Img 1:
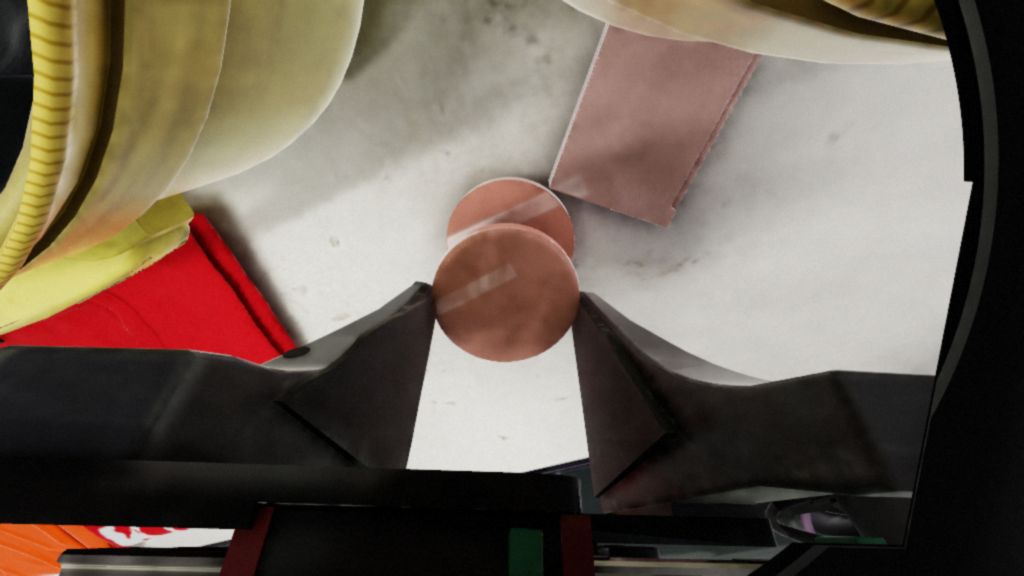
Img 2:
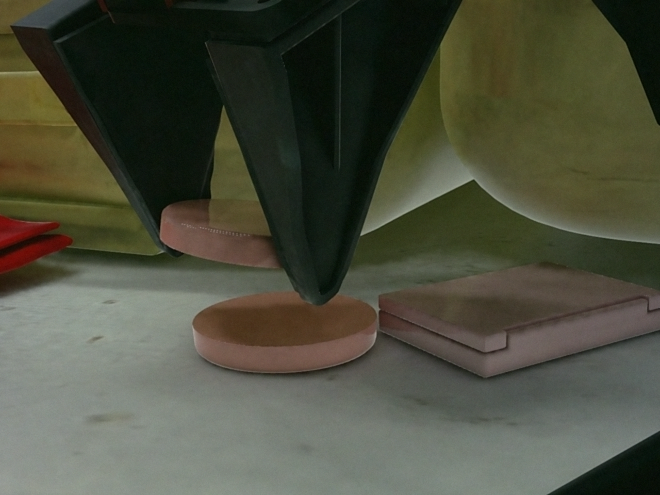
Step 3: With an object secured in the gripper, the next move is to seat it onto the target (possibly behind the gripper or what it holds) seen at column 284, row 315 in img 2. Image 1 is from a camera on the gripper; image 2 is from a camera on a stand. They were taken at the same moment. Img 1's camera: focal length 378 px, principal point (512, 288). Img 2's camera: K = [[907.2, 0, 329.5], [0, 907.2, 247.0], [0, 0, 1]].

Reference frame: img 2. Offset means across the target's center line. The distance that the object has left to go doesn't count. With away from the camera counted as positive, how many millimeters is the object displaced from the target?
-7 mm
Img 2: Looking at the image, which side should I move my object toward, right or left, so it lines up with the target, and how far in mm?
Right, 7 mm
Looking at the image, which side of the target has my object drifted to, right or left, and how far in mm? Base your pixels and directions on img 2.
Left, 7 mm
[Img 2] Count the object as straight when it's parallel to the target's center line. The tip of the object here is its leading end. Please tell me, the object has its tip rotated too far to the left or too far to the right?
Too far to the left.
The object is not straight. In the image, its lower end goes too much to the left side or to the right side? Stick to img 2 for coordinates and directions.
left
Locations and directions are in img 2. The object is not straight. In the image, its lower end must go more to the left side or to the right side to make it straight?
right
